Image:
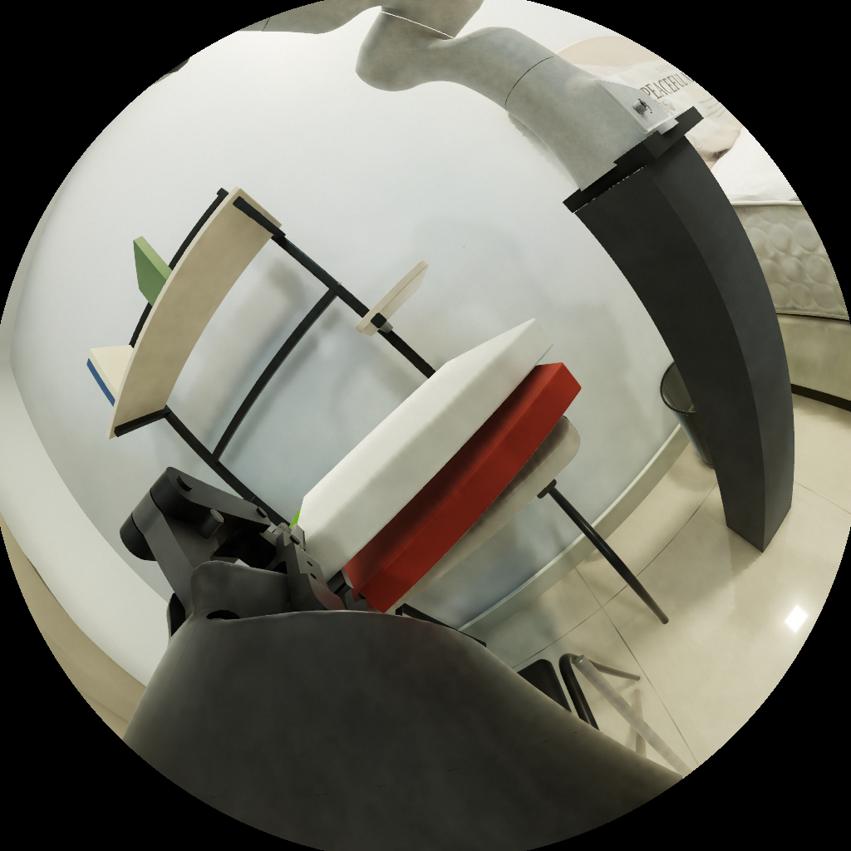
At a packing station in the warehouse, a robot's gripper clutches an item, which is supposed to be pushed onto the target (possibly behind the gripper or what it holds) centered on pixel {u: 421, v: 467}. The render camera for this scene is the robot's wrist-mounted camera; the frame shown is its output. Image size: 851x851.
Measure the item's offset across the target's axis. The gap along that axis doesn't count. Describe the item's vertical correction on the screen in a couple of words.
Move it down
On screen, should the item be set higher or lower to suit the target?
lower
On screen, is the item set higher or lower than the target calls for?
higher
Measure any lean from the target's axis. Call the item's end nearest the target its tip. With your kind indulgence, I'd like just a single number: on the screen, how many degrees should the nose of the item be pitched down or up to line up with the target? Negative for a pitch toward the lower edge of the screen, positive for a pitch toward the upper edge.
+6.5°
